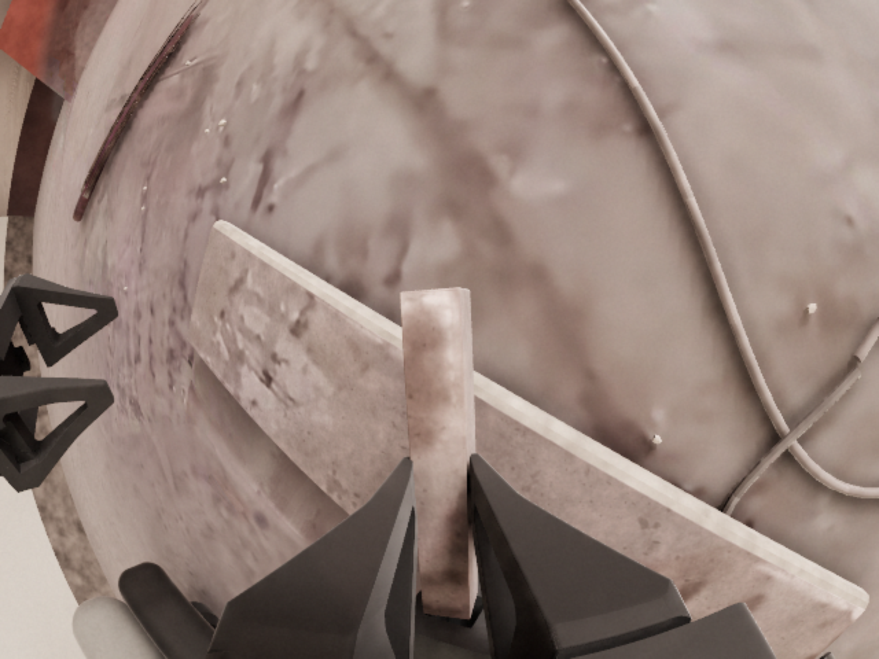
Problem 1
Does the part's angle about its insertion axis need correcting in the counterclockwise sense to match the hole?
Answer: No.
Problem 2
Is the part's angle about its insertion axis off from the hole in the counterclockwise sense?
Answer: Yes.
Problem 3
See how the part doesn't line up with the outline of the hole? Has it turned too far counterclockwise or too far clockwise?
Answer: counterclockwise
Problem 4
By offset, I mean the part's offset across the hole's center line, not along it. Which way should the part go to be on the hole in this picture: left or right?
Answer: right
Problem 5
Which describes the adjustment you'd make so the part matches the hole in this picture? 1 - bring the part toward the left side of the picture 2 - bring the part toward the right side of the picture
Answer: 2
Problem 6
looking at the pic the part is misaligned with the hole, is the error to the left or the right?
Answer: to the left
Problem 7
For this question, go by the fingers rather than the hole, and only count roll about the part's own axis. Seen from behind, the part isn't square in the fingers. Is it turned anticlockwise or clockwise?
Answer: clockwise
